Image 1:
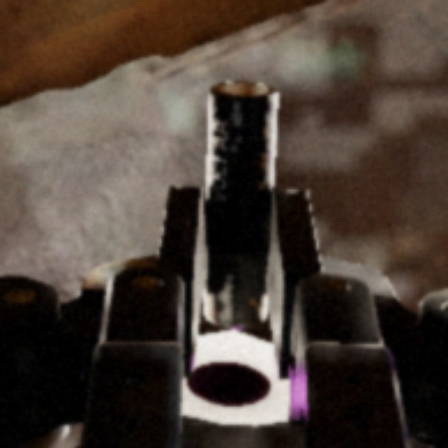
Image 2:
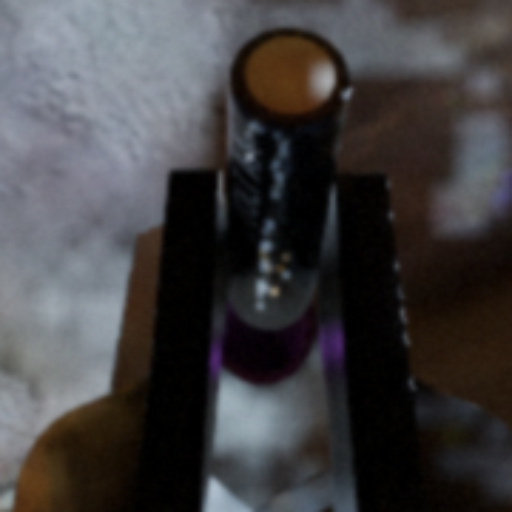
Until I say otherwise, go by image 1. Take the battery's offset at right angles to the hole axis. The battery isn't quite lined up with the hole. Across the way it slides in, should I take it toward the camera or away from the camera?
away

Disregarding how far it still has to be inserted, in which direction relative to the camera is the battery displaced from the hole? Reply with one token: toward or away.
toward

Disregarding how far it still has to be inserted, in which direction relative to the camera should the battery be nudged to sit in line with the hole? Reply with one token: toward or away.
away
